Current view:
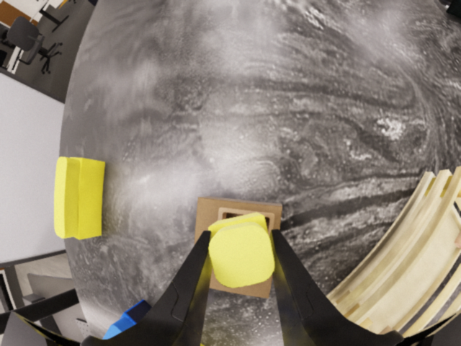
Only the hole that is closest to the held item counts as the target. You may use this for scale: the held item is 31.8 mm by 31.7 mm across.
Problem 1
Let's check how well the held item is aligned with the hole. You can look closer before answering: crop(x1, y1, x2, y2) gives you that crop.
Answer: crop(190, 180, 300, 290)
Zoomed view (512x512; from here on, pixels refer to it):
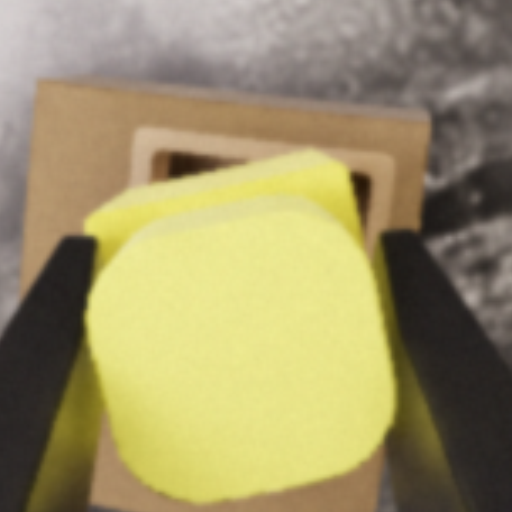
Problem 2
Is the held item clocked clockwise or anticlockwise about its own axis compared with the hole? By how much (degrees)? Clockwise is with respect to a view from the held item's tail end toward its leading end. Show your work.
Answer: Across its leading end, its midline runs from [142, 287] to [340, 244]
Matched to the hole, that would run from [140, 255] to [342, 276]
So it's rolled about 19° anticlockwise
Answer: 19° anticlockwise
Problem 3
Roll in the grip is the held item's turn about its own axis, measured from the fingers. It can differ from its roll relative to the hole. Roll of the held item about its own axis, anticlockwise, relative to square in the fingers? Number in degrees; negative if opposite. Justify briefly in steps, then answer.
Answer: Across its leading end, its midline runs from [142, 287] to [340, 244]
Square in the fingers, that would run from [140, 268] to [342, 264]
So it's rolled about 11° anticlockwise
Answer: 11
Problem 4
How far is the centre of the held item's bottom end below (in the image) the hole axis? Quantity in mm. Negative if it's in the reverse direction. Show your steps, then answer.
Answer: Leading end at [241, 267], hole at [249, 269]
Gap along the axis ≈ 6.4 mm
Pushed straight in, it lands at [248, 258]
Its miss has a component of 11.3 px toward the top of the picture
Scale that way ≈ 5.88 px/mm
Offset = 11.3 / 5.88 = 1.9 mm
Answer: -1.9
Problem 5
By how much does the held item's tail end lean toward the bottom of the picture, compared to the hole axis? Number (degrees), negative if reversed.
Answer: -4
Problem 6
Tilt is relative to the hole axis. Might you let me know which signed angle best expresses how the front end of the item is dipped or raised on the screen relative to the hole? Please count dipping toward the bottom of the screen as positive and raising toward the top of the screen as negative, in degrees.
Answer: +4°
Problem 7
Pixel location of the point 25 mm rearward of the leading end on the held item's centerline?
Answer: [241, 298]
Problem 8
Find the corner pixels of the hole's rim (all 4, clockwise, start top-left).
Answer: [152, 148], [373, 173], [345, 386], [133, 353]
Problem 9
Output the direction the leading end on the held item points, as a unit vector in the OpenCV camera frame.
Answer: [0.05, 0.16, 0.99]
